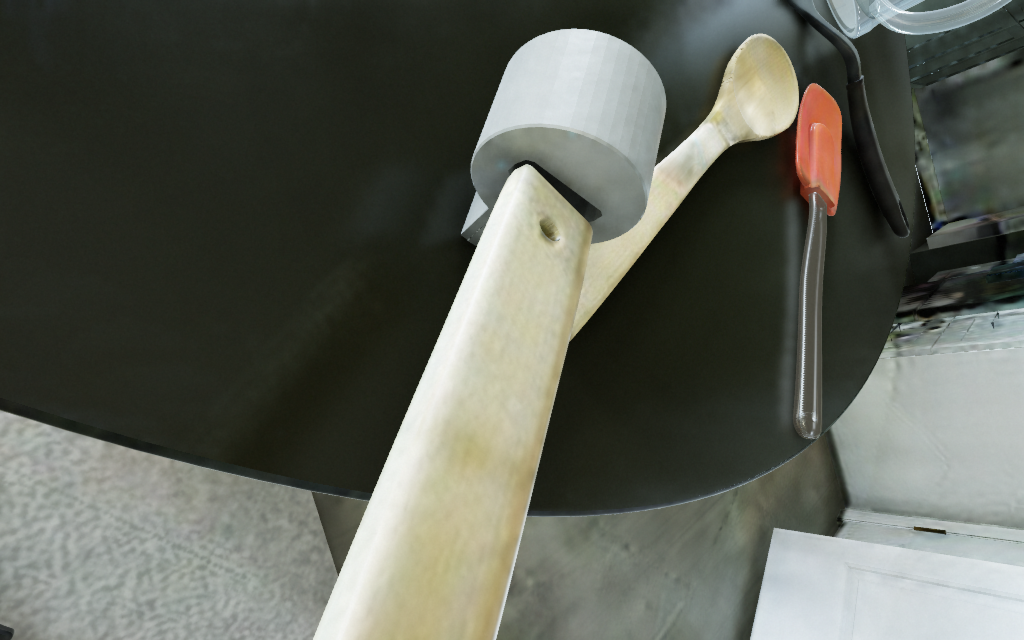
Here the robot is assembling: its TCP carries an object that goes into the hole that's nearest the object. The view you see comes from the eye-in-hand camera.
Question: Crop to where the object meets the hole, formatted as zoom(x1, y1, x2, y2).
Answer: zoom(160, 0, 720, 560)
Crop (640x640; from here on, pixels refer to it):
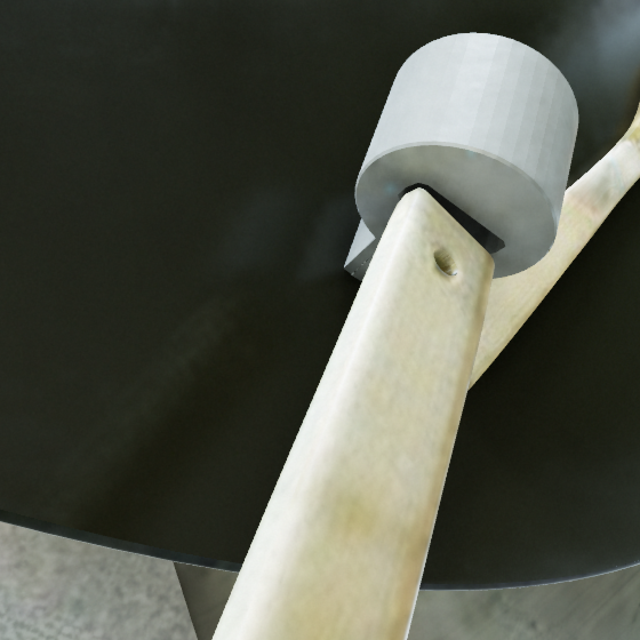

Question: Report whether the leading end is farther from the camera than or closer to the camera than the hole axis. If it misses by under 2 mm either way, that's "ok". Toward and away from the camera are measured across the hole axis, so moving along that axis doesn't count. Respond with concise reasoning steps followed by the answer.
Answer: Leading end at (449, 228), hole at (452, 221)
Gap along the axis ≈ 4.9 mm
Pushed straight in, it lands at (454, 210)
Its miss has a component of 11.1 px closer to the camera
Scale that way ≈ 2.75 px/mm
Offset = 11.1 / 2.75 = 4.0 mm
Answer: Closer

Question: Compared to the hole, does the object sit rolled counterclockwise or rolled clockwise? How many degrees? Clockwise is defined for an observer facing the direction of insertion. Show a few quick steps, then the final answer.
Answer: Across its leading end, its midline runs from (409, 189) to (486, 264)
Matched to the hole, that would run from (409, 190) to (487, 264)
So it's rolled about 0°
Answer: 0°

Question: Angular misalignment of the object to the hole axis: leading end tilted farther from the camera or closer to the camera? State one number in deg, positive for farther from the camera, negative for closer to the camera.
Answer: 18
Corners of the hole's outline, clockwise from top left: (393, 196), (419, 177), (509, 245), (481, 259)
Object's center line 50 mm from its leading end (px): (388, 398)
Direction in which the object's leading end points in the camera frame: [0.25, -0.72, 0.65]
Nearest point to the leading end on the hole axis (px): (447, 238)
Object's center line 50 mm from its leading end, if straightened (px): (388, 438)
